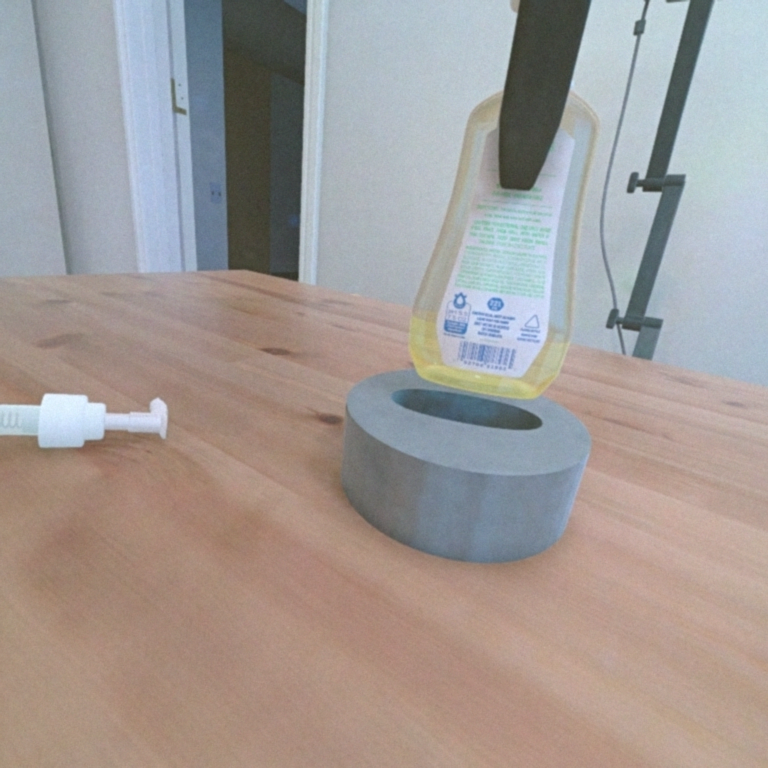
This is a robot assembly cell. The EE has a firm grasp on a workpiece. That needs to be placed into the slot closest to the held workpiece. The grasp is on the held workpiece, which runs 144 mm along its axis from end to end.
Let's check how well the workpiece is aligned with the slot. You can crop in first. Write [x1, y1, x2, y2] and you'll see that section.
[290, 140, 590, 440]
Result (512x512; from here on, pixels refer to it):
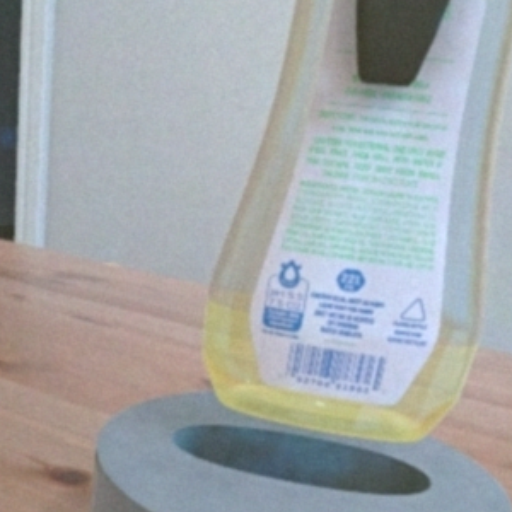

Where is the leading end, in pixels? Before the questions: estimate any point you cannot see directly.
(318, 411)

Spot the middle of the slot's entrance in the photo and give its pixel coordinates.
(298, 457)

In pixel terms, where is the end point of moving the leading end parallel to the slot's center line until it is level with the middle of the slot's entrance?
(310, 452)

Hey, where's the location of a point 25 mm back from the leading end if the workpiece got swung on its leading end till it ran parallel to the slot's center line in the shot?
(334, 331)

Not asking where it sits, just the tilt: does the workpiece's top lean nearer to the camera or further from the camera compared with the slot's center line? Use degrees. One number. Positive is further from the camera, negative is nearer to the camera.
0

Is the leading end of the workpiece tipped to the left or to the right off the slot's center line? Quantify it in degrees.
1° left

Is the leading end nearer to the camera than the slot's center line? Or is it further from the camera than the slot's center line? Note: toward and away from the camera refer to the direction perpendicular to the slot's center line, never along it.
Further

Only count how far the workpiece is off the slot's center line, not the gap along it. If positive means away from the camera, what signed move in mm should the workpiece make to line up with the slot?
-6 mm

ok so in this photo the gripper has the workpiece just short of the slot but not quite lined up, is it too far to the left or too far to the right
too far to the right

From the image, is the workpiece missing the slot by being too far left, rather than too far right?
No

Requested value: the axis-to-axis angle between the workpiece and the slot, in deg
1
